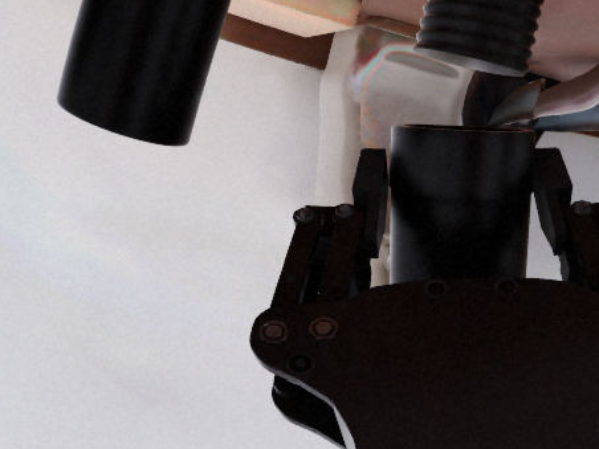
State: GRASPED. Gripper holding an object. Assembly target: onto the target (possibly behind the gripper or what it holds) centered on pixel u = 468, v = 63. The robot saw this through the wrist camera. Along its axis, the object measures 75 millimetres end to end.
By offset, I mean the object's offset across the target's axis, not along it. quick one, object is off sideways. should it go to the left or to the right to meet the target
to the left

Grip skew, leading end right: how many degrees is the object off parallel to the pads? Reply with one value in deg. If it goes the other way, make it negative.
2

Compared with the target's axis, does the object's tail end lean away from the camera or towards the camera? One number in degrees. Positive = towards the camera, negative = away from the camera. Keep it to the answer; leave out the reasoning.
-1

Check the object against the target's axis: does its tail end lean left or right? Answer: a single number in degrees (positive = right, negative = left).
11

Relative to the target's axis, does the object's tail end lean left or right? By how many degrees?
11° right

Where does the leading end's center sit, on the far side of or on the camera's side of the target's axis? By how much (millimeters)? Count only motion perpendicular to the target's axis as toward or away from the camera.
Hard to tell from this view: somewhere between 1.0 mm to the camera's side and 17.0 mm to the far side. A closer look or another angle would help.
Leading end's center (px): (463, 127)
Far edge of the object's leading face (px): (463, 125)
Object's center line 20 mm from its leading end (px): (461, 192)
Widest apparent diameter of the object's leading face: 143 px
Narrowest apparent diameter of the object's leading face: 5 px
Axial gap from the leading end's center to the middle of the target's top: 19.3 mm
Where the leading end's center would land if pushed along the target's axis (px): (478, 66)
